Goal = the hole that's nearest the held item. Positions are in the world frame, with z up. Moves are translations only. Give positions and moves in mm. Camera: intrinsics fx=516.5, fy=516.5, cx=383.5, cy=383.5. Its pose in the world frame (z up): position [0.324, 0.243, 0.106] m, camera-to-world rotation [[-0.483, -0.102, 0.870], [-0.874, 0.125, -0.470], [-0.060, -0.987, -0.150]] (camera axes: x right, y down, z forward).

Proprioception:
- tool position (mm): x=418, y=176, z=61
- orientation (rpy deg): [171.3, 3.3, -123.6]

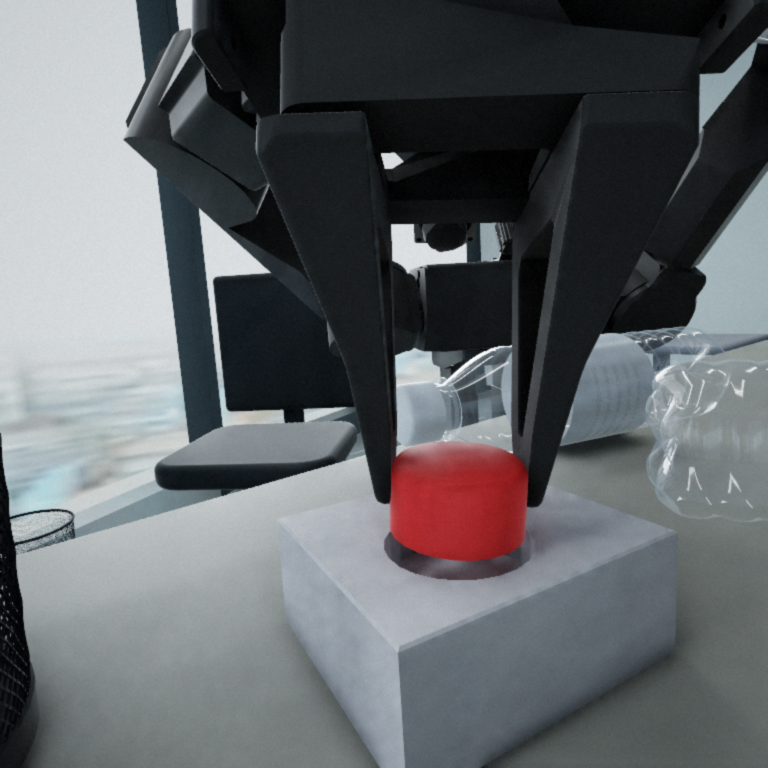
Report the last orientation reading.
[171.3, 3.3, -123.6]
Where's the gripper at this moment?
x=418, y=176, z=61
